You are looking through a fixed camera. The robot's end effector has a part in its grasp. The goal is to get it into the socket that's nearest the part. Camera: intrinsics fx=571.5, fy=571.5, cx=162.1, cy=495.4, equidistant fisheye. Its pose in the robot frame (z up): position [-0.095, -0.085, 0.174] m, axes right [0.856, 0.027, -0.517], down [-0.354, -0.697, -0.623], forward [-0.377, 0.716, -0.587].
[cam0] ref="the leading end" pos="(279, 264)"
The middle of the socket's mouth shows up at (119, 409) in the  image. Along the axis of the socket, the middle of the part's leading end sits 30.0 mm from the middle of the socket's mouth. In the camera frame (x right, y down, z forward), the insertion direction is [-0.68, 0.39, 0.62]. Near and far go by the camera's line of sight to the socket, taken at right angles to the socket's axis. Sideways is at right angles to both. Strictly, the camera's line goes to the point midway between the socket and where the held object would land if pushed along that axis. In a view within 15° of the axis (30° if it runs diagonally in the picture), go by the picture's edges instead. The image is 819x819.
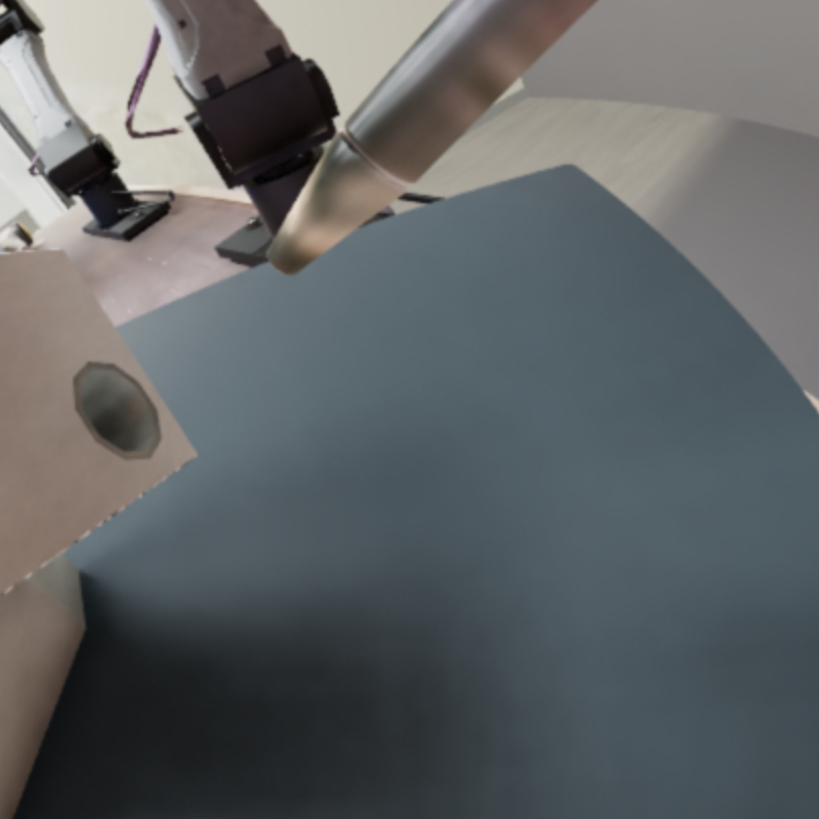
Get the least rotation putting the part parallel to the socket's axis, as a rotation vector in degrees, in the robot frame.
[1, 14, 6]

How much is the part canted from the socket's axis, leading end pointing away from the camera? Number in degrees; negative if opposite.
10.8

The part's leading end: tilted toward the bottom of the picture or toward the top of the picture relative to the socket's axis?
Down

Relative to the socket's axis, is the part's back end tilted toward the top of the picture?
Yes

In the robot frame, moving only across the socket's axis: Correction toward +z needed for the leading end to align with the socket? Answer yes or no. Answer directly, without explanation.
No

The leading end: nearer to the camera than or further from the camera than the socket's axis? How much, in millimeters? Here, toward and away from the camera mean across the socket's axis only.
Further, 2.2 mm

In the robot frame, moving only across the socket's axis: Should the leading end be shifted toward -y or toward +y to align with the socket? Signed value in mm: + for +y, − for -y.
-3.0

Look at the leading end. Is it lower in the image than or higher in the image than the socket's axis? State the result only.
Higher

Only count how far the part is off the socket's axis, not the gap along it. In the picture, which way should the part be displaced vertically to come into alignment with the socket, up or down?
Down

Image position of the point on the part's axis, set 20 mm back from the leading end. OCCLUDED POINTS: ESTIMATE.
(390, 140)

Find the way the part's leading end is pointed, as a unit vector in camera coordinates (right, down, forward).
[-0.46, 0.44, 0.77]

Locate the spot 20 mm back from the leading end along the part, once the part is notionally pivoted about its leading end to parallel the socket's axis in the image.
(418, 168)

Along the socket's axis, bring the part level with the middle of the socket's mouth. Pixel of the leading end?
(115, 389)

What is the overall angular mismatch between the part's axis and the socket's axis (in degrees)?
15.4°

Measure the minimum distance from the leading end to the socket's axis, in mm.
3.4 mm
